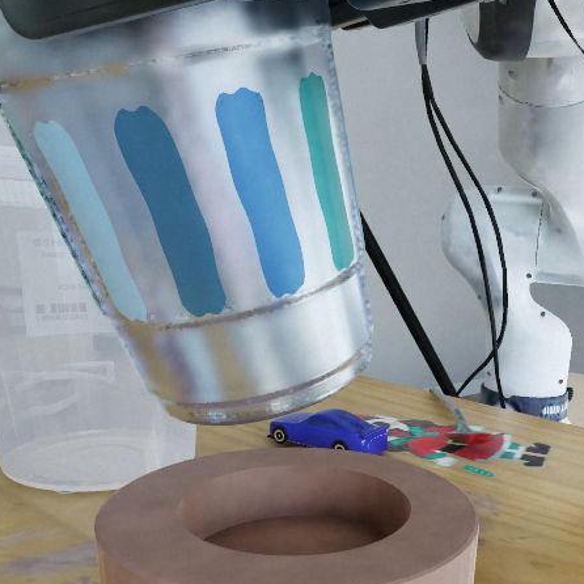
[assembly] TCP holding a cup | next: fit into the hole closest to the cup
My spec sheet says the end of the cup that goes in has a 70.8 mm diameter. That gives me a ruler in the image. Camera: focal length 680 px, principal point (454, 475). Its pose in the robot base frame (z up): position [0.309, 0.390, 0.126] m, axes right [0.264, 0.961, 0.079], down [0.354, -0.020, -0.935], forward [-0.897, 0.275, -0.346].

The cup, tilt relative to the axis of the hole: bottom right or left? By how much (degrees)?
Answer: 15 degrees right
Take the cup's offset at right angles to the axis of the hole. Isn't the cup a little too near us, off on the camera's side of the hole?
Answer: No
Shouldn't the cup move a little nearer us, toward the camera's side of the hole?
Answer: Yes
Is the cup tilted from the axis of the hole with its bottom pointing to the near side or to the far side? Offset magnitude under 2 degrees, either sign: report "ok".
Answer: Far side
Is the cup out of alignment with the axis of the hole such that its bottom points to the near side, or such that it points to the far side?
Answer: Far side
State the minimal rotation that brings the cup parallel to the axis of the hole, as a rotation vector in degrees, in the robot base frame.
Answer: [-16, -10, 0]
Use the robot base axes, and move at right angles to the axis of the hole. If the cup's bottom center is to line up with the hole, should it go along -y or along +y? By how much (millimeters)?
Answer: 8.4 mm +y
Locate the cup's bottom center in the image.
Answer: (268, 373)
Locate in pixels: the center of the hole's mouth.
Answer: (298, 503)
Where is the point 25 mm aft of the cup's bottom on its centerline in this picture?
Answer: (243, 295)
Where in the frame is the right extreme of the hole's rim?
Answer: (409, 501)
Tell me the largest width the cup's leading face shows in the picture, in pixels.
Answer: 219
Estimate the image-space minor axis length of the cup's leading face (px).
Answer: 84
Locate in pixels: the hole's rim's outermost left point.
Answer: (178, 505)
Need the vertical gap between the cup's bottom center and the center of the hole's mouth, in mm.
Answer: 39.3
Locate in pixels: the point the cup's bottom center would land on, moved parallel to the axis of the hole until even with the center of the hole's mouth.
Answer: (270, 491)
